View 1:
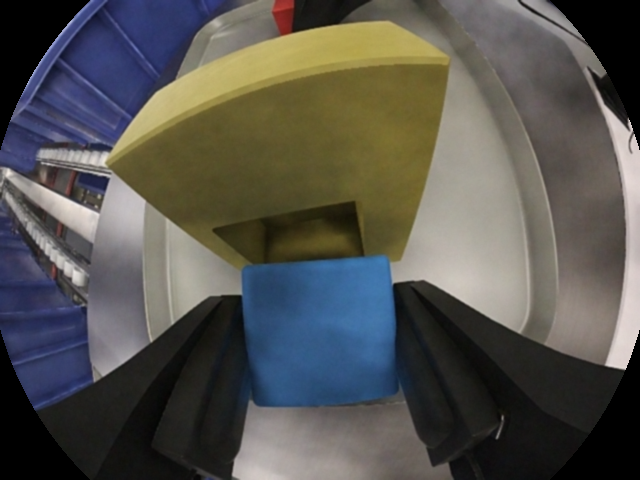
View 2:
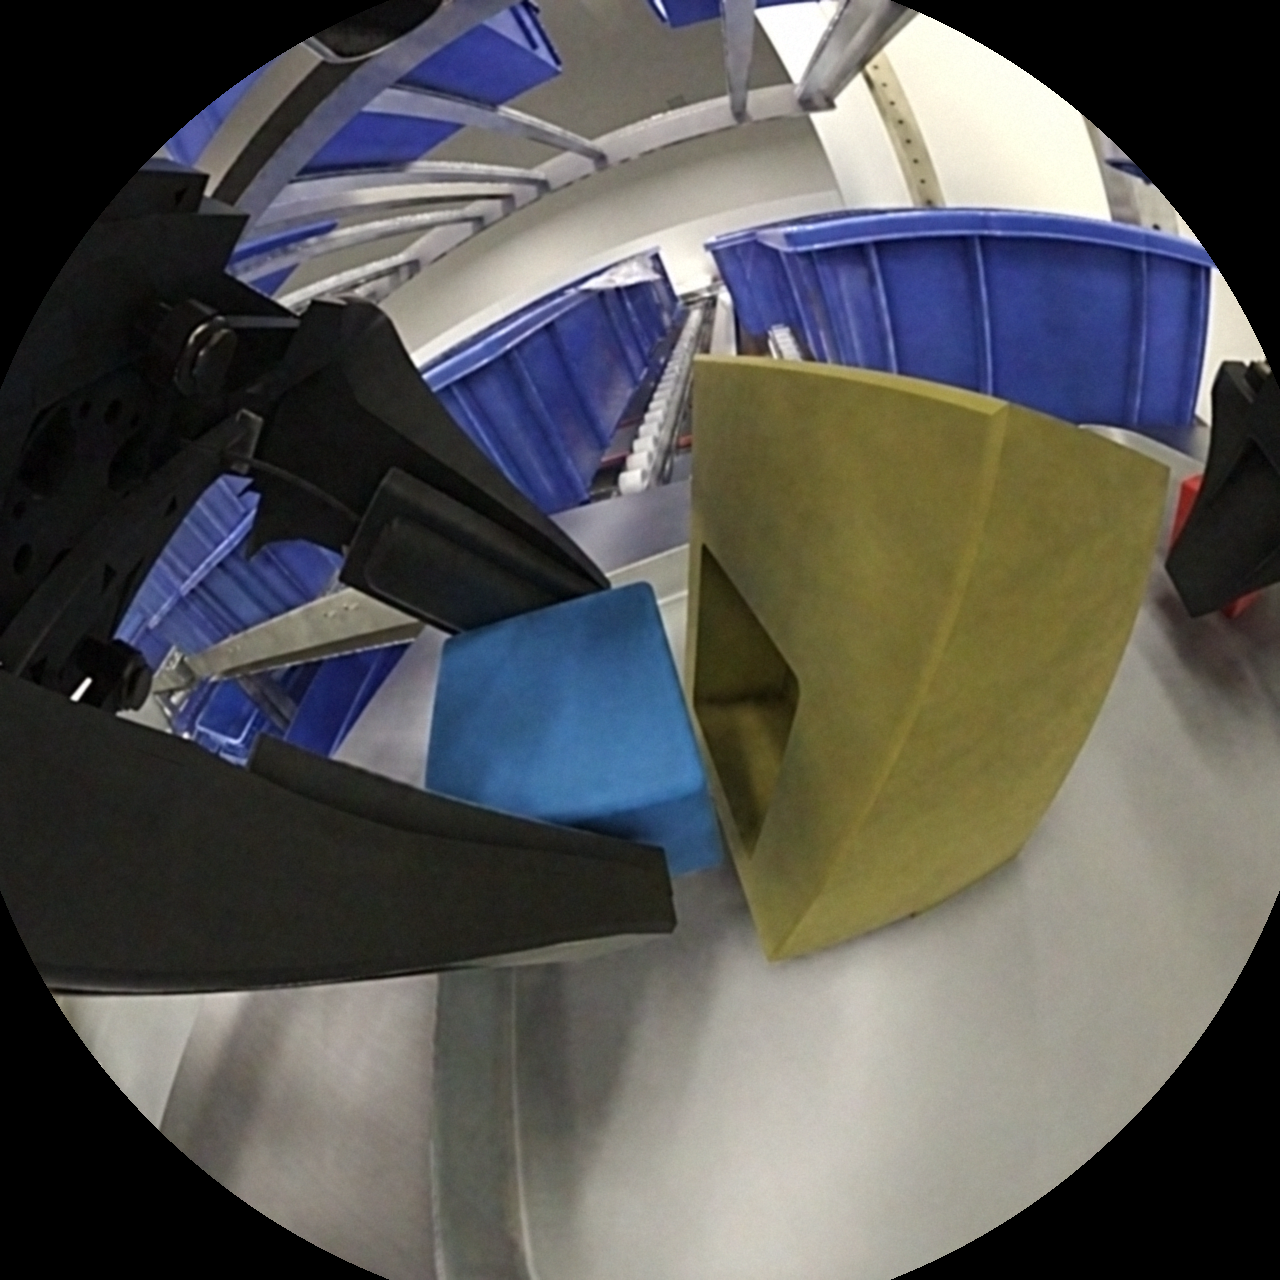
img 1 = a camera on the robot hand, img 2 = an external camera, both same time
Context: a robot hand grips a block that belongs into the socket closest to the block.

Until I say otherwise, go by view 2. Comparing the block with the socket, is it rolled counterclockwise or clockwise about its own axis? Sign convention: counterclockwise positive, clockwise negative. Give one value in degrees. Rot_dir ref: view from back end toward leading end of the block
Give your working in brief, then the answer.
Across its leading end, its midline runs from (668, 646) to (720, 834)
Matched to the socket, that would run from (671, 659) to (717, 823)
So it's rolled about 11° clockwise
Answer: -11

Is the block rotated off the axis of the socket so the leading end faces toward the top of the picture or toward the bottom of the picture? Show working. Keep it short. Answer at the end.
Leading end at (691, 728)
30 mm back along its center line: (518, 770)
If it were straight, that would be at (505, 750)
The difference has a component of 23.4 px toward the bottom of the picture
At about 6.04 px/mm, that's 23.4 / 6.04 = 3.9 mm
Its back end leans asin(3.9 / 30) = 7° that way, so its leading end points toward the top of the picture
Answer: up

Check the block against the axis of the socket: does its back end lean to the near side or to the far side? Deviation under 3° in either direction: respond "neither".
far side

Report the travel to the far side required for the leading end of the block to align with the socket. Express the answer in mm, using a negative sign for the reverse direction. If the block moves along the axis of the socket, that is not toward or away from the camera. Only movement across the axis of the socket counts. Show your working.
View 2: leading end at (691, 728), socket at (728, 698)
View 1: leading end at (315, 268), socket at (299, 247)
Let g be the gap along the axis, d the offset away from view 2's camera, and s the offset downward in view 2
s ≈ 4.0 mm
In view 2 it looks 6.6 mm out along the axis: 0.96 g + 0.29 d - 0.01 s = 6.6
In view 1 it looks 4.6 mm across the axis (right is positive): -0.51 d + 0.86 s = 4.6
Solving: g = 7.6 mm, d = -2.3 mm
Answer: +2.3
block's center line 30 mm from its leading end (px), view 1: (322, 362)
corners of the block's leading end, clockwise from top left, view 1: (239, 264), (390, 253), (362, 269), (268, 277)
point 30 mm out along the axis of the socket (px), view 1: (304, 341)
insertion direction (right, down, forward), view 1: [-0.08, -0.89, 0.45]
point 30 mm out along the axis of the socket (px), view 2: (550, 720)
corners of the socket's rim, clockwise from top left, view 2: (701, 539), (802, 685), (749, 864), (692, 705)
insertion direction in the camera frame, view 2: [0.99, -0.11, 0.12]
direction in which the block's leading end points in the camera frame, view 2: [0.96, -0.26, -0.04]
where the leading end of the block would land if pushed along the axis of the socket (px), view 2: (735, 721)
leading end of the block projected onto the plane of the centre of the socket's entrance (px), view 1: (313, 246)

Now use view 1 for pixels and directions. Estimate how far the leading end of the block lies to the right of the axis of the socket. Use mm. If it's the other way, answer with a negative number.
+4.6
